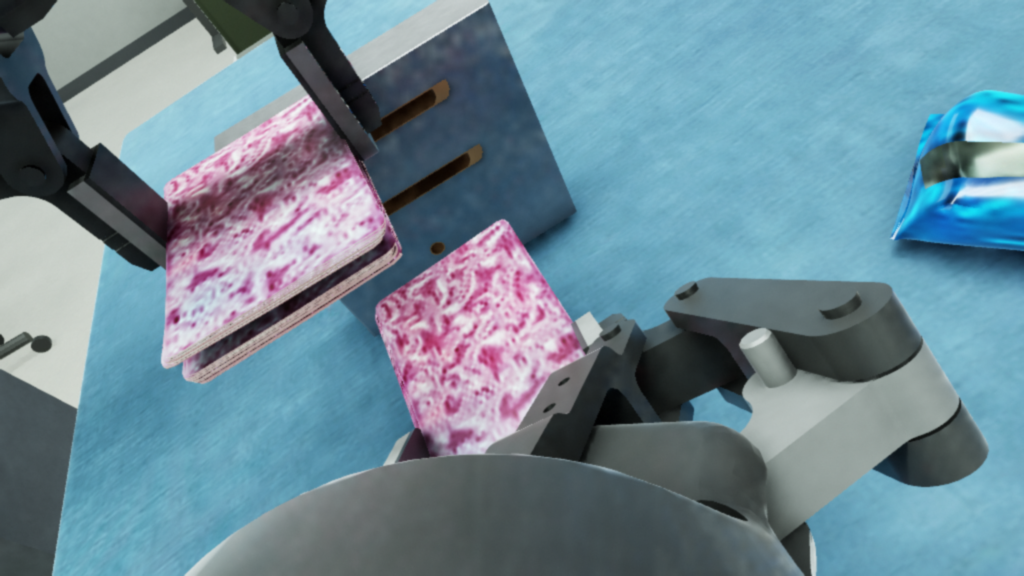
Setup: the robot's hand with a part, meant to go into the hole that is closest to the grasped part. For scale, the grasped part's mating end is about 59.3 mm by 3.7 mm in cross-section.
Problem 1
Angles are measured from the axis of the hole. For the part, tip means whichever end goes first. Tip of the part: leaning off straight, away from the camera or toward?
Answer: Toward
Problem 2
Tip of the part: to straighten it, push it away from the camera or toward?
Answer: Away
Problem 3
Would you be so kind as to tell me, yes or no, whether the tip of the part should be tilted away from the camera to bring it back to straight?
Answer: Yes
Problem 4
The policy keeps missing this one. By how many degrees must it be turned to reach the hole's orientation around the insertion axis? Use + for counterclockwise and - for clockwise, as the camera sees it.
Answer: -5°
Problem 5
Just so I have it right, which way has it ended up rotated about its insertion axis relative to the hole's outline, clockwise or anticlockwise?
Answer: Anticlockwise
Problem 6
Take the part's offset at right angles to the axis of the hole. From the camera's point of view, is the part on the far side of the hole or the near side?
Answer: The far side
